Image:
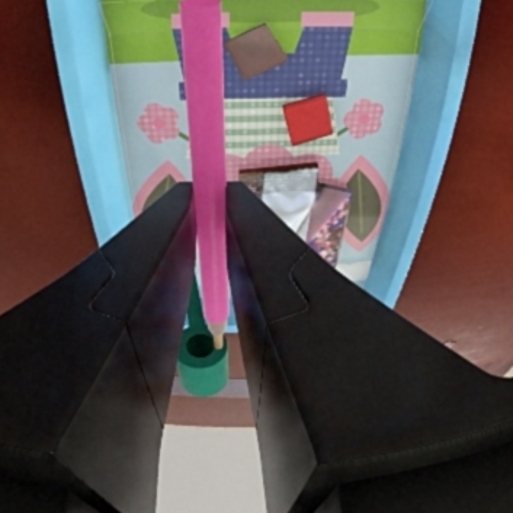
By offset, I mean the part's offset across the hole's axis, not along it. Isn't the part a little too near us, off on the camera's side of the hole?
Yes
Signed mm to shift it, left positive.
5.7 mm
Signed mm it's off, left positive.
-5.7 mm
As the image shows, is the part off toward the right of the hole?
Yes
